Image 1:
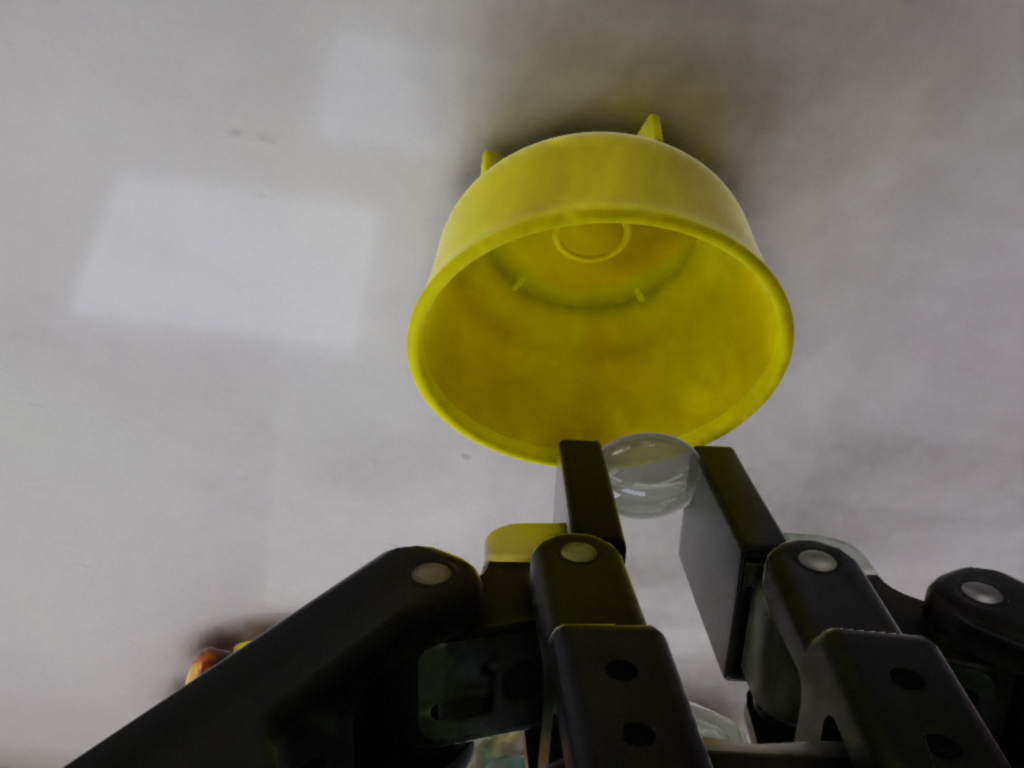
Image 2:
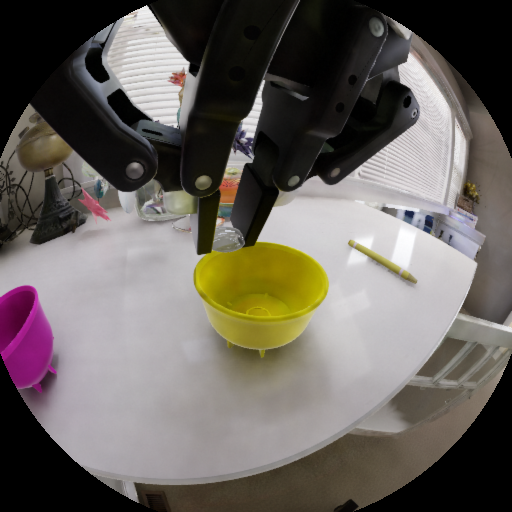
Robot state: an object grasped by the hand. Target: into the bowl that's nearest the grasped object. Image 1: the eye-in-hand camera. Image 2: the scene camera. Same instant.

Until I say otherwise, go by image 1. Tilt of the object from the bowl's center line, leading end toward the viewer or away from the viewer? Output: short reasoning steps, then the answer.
If it were straight, the object would be seen about 55° from end-on
It's seen about 52° from end-on
Its tail end leans 55 - 52 = 3° toward the viewer, so its leading end points away from the viewer
Final answer: away
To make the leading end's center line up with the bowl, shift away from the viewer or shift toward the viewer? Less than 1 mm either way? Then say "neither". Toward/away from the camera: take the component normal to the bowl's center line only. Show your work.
Image 1: leading end at (644, 462), bowl at (598, 361)
Image 2: leading end at (225, 244), bowl at (262, 268)
Let g be the gap along the axis, d the offset away from image 1's camera, and s the offset to the right in image 1
s ≈ 6.2 mm
In image 1 it looks 17.3 mm out along the axis: 0.76 g + 0.65 d - 0.02 s = 17.3
In image 2 it looks -19.1 mm across the axis (right is positive): -0.66 d - 0.75 s = -19.1
Solving: g = 4.2 mm, d = 21.9 mm
Final answer: toward
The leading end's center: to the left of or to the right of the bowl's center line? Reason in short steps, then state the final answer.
Leading end at (644, 462), bowl at (598, 361)
Gap along the axis ≈ 4.1 mm
Pushed straight in, it lands at (642, 442)
Its miss has a component of 38.1 px to the right
Scale that way ≈ 6.15 px/mm
Offset = 38.1 / 6.15 = 6.2 mm
Final answer: right
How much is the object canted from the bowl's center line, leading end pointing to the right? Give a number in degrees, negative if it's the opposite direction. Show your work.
Leading end at (644, 462)
10 mm back along its center line: (648, 510)
If it were straight, that would be at (648, 512)
The difference has a component of 0.5 px to the right
At about 6.21 px/mm, that's 0.5 / 6.21 = 0.1 mm
Its tail end leans asin(0.1 / 10) = 1° that way, so its leading end points to the left
Final answer: -1
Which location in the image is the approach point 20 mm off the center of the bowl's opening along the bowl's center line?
(604, 468)
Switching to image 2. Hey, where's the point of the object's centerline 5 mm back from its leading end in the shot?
(225, 235)
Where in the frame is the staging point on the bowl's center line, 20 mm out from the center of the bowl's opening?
(265, 225)
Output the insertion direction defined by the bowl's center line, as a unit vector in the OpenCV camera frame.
[-0.06, 0.88, 0.47]
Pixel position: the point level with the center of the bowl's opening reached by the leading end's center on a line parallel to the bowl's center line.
(225, 252)
